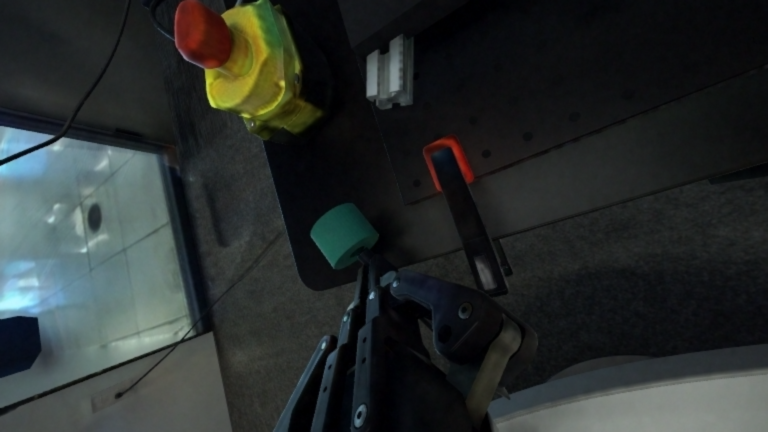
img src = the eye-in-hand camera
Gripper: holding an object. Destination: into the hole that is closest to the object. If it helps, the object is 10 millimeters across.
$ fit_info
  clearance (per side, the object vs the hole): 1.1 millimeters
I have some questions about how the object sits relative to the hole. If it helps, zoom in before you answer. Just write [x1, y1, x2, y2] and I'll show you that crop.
[310, 200, 410, 300]
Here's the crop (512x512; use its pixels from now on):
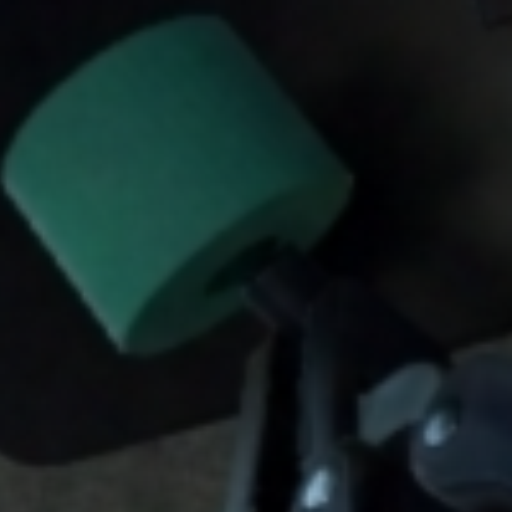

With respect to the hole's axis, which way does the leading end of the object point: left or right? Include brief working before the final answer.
Leading end at (264, 265)
10 mm back along its center line: (317, 318)
If it were straight, that would be at (309, 324)
The difference has a component of 10.0 px right
At about 7.6 px/mm, that's 10.0 / 7.6 = 1.3 mm
Its tail end leans asin(1.3 / 10) = 7° that way, so its leading end points left
Answer: Left

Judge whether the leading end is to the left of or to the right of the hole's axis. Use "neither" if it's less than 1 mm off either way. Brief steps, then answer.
Leading end at (264, 265), hole at (241, 265)
Gap along the axis ≈ 1.9 mm
Pushed straight in, it lands at (256, 255)
Its miss has a component of 17.6 px right
Scale that way ≈ 7.54 px/mm
Offset = 17.6 / 7.54 = 2.3 mm
Answer: Right

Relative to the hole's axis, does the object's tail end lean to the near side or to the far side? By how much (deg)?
16° to the far side

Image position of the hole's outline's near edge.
(234, 256)

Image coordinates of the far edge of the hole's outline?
(249, 274)

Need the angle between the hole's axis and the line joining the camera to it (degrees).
75

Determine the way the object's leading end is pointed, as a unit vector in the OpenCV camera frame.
[-0.71, -0.70, 0.00]

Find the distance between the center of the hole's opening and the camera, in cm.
18.3 cm

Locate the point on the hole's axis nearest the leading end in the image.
(250, 276)
